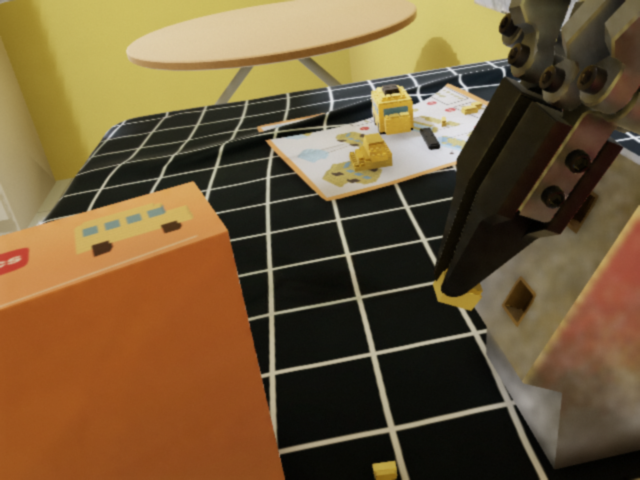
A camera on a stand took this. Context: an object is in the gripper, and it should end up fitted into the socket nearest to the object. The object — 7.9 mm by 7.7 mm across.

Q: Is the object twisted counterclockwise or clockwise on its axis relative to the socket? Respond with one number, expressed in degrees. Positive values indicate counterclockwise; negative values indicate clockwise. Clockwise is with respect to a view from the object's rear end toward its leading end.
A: -11
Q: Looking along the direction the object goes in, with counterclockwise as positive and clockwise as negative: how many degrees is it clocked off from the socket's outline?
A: -11°
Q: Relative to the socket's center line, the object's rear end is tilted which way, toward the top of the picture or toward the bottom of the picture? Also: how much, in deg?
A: 0 deg
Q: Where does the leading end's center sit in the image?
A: [474, 293]
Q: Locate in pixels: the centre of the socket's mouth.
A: [518, 300]
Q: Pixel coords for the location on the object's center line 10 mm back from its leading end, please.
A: [446, 285]
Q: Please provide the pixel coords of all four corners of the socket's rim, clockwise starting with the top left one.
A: [519, 279], [534, 296], [517, 323], [504, 304]
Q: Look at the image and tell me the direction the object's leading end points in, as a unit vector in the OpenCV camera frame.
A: [0.92, 0.27, 0.28]
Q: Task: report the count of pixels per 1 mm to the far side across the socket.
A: 2.0
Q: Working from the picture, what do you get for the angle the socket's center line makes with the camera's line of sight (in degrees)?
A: 54
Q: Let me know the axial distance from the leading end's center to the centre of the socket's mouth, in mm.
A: 16
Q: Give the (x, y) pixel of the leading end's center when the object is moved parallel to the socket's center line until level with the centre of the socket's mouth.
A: [519, 305]
